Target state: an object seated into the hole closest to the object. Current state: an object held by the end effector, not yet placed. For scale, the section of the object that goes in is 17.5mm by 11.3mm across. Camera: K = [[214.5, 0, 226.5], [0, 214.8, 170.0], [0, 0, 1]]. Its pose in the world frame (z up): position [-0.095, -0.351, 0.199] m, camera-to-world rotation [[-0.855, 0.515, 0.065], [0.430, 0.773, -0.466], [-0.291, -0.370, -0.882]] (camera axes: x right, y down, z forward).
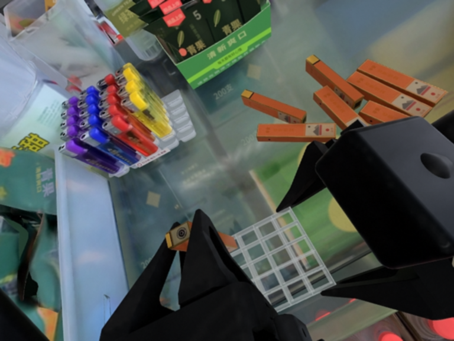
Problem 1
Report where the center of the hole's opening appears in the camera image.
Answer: (228, 246)
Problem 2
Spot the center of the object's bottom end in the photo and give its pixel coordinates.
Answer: (227, 246)
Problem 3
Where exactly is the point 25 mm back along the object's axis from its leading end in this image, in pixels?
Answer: (216, 243)
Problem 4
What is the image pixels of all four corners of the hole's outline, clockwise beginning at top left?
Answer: (217, 244), (234, 235), (240, 248), (223, 257)
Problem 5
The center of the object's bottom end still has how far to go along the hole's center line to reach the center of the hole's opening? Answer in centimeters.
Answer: Can't tell exactly from this far: roughly 0.00 to 1.10 cm. A closer look would help.
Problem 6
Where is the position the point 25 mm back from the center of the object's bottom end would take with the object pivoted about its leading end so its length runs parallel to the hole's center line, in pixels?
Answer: (219, 244)
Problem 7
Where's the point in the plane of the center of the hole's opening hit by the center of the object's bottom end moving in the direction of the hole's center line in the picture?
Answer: (228, 246)
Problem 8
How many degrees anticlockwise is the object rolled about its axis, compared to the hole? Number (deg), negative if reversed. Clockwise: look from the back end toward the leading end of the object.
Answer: -1.6
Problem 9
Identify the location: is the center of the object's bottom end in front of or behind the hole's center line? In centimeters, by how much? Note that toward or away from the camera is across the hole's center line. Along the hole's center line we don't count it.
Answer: 0.04 cm behind
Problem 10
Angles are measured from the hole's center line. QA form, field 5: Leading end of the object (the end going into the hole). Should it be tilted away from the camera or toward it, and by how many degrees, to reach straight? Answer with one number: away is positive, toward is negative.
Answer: 5.8°
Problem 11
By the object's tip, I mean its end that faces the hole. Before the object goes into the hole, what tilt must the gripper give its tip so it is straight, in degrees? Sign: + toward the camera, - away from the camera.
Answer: -5.8°
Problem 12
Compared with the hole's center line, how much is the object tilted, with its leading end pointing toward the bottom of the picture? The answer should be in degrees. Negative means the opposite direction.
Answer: +0.6
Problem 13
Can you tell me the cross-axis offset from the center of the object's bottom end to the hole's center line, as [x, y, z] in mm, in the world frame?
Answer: [-0.6, -0.1, 0.0]
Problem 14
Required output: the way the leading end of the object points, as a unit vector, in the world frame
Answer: [-0.07, 0.07, -0.99]
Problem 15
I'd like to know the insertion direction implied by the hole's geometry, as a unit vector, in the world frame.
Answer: [0.00, 0.00, -1.00]
